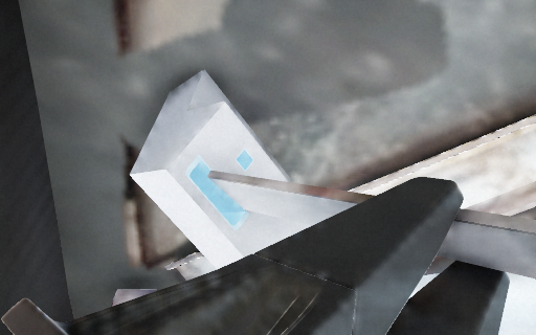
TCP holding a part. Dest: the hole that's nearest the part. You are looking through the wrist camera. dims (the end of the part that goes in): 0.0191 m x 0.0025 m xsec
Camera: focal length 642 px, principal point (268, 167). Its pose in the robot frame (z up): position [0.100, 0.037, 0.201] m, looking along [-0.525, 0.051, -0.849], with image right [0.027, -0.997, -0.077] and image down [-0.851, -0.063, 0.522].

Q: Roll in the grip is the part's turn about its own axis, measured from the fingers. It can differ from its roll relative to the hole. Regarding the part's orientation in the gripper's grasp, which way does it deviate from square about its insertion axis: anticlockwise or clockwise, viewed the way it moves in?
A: Anticlockwise

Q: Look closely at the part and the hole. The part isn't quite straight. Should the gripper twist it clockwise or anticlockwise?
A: clockwise

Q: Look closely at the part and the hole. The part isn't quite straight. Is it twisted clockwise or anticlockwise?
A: anticlockwise

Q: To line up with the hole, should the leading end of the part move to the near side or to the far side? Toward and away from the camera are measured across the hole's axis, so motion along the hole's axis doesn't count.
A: Far side

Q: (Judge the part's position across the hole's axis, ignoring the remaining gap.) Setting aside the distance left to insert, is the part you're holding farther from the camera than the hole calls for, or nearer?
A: Nearer

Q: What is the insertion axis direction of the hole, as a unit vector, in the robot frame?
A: [-0.49, 0.66, -0.57]

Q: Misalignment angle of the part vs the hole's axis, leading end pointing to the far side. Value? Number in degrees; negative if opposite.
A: +3

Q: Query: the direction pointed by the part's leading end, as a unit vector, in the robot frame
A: [-0.37, 0.63, -0.68]

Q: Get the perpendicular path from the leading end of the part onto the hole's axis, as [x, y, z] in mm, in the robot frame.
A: [-1.2, -1.2, -0.4]

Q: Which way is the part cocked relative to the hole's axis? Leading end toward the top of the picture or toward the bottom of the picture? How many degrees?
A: 9 degrees up

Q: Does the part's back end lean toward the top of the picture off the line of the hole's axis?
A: No
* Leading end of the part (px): (226, 190)
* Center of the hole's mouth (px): (217, 194)
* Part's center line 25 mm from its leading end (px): (275, 200)
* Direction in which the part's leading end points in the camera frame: [-0.59, -0.08, 0.80]
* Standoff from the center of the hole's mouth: 7.1 mm
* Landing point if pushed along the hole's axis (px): (213, 191)
